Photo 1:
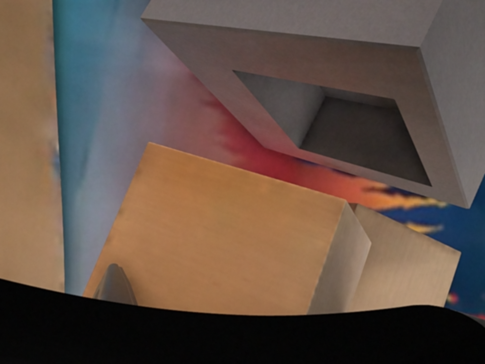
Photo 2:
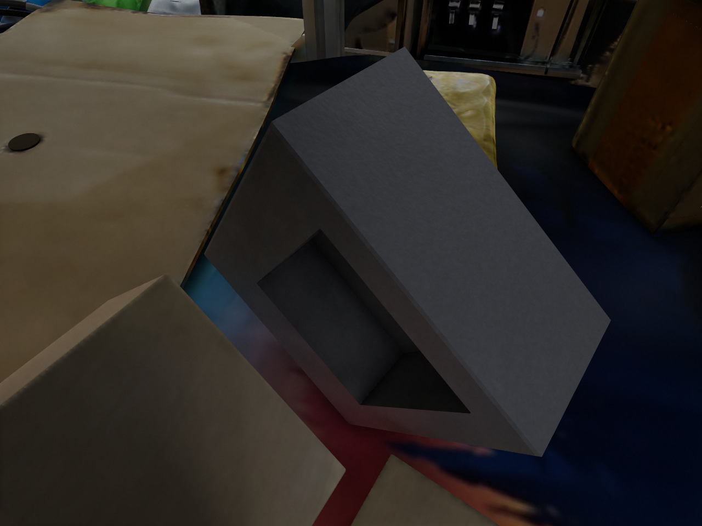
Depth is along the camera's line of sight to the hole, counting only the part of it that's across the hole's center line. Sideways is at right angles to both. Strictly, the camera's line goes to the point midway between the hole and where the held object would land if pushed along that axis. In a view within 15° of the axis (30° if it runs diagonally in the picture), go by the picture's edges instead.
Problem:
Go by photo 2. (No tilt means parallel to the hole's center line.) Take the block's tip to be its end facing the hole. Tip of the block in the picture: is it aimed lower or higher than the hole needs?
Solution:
higher
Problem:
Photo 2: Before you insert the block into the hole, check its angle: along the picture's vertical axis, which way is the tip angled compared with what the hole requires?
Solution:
Up
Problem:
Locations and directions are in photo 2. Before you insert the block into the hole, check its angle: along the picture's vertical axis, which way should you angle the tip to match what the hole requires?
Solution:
Down
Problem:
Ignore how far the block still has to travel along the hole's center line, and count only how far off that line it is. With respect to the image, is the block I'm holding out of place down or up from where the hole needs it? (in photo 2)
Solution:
up
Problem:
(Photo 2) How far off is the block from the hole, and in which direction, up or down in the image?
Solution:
18.0 mm up
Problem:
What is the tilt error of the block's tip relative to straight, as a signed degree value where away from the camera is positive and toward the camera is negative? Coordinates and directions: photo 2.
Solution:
+4°
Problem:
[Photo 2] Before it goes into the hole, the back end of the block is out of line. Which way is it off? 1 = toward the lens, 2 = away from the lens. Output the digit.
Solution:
1
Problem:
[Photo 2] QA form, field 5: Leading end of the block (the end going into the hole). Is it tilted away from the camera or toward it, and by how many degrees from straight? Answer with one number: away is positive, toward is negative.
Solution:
4°
